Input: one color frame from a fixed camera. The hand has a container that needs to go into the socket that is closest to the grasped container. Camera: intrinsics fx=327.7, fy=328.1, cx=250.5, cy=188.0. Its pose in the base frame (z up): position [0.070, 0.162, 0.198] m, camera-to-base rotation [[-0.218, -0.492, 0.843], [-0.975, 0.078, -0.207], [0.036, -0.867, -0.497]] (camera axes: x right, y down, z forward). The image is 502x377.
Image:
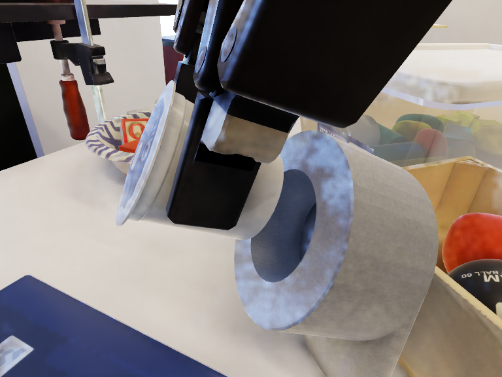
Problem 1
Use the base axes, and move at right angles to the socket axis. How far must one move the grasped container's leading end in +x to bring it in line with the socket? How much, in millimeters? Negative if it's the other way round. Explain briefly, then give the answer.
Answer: Move down in the image ≈ 8.5 mm, along [-0.45, 0.36, -0.82]
Move away from the camera ≈ 0.5 mm, along [0.89, 0.21, -0.40]
x: 8.5 × -0.45 + 0.5 × 0.89 = -3.4 mm
So: -3.4
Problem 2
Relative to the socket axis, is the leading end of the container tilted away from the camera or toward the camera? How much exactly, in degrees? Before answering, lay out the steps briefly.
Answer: Leading end at [256, 194]
30 mm back along its center line: [185, 167]
If it were straight, that would be at [183, 171]
The difference has a component of 0.5 px toward the camera
At about 0.65 px/mm, that's 0.5 / 0.65 = 0.8 mm
Its rear end leans asin(0.8 / 30) = 2° that way, so its leading end points away from the camera
So: away, 2 degrees
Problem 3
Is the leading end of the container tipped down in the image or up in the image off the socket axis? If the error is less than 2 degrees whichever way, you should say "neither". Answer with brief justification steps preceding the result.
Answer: Leading end at [256, 194]
30 mm back along its center line: [185, 167]
If it were straight, that would be at [183, 171]
The difference has a component of 4.3 px up in the image
At about 2.83 px/mm, that's 4.3 / 2.83 = 1.5 mm
Its rear end leans asin(1.5 / 30) = 3° that way, so its leading end points down in the image
So: down
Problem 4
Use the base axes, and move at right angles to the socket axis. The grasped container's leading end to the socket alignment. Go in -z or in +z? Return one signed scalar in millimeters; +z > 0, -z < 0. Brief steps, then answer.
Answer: Move down in the image ≈ 8.5 mm, along [-0.45, 0.36, -0.82]
Move away from the camera ≈ 0.5 mm, along [0.89, 0.21, -0.40]
z: 8.5 × -0.82 + 0.5 × -0.4 = -7.2 mm
So: -7.2
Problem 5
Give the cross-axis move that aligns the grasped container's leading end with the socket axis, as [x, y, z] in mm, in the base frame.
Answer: [-3.4, 3.2, -7.2]
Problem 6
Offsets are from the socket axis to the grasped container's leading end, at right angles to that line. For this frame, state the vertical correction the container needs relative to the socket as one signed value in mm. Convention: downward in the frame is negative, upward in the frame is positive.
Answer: -8.5 mm
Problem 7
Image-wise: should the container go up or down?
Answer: Down
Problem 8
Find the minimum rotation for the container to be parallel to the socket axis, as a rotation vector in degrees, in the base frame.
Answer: [-3, 0, 0]
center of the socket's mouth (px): [279, 223]
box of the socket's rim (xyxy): [250, 169, 316, 282]
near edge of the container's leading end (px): [280, 200]
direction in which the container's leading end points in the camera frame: [0.84, 0.32, 0.44]
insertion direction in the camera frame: [0.87, 0.28, 0.42]
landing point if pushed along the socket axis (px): [285, 203]
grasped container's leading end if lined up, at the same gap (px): [249, 215]
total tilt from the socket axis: 3 degrees
